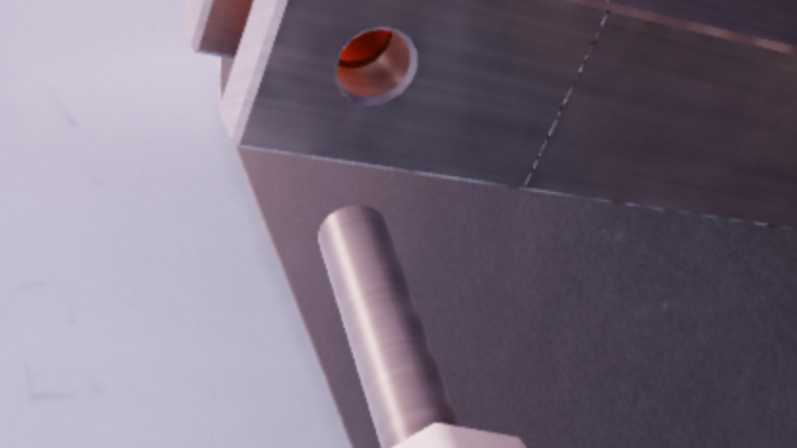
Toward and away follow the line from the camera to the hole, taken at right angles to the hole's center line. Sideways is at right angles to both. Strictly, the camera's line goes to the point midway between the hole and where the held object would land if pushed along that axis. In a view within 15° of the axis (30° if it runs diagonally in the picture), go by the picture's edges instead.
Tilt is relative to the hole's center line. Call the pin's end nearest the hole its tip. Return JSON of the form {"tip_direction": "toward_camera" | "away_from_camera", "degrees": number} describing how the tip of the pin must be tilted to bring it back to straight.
{"tip_direction": "away_from_camera", "degrees": 2}

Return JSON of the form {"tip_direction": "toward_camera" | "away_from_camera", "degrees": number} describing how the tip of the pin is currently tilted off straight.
{"tip_direction": "toward_camera", "degrees": 2}

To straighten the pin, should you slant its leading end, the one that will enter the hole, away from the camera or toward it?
away

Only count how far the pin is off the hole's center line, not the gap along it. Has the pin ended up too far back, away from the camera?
Yes

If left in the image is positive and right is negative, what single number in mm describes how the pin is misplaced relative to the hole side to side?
+8.4 mm

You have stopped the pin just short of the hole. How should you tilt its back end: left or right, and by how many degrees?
Right, 6°
